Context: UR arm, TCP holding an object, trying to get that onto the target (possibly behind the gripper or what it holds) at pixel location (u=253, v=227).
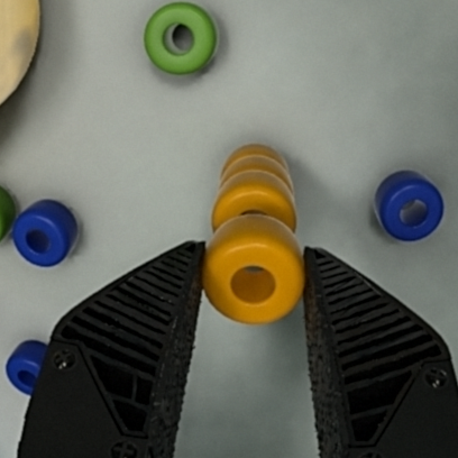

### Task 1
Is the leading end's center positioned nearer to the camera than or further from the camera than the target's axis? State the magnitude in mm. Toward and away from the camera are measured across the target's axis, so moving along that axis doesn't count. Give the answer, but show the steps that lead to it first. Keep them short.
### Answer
Leading end at (254, 254), target at (253, 227)
Gap along the axis ≈ 14.1 mm
Pushed straight on, it lands at (255, 234)
Its miss has a component of 7.1 px further from the camera
Scale that way ≈ 2.84 px/mm
Offset = 7.1 / 2.84 = 2.5 mm
=> 2.5 mm further

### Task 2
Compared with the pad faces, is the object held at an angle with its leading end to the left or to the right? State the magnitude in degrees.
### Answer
0°

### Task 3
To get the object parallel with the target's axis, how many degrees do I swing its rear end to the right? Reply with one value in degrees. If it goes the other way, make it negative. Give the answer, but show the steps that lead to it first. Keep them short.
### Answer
Leading end at (254, 254)
10 mm back along its center line: (253, 269)
If it were straight, that would be at (253, 270)
The difference has a component of 0.3 px to the right
At about 3.62 px/mm, that's 0.3 / 3.62 = 0.1 mm
Its rear end leans asin(0.1 / 10) = 1° that way, so its leading end points to the left
=> -1

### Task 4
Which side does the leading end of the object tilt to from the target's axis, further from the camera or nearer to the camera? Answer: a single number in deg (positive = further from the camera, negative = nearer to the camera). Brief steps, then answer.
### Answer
Leading end at (254, 254)
10 mm back along its center line: (253, 269)
If it were straight, that would be at (253, 270)
The difference has a component of 0.2 px nearer to the camera
At about 3.13 px/mm, that's 0.2 / 3.13 = 0.1 mm
Its rear end leans asin(0.1 / 10) = 1° that way, so its leading end points further from the camera
=> 1

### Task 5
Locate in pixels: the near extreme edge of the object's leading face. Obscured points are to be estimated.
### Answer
(256, 212)

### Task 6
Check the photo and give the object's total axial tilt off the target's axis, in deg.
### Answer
1
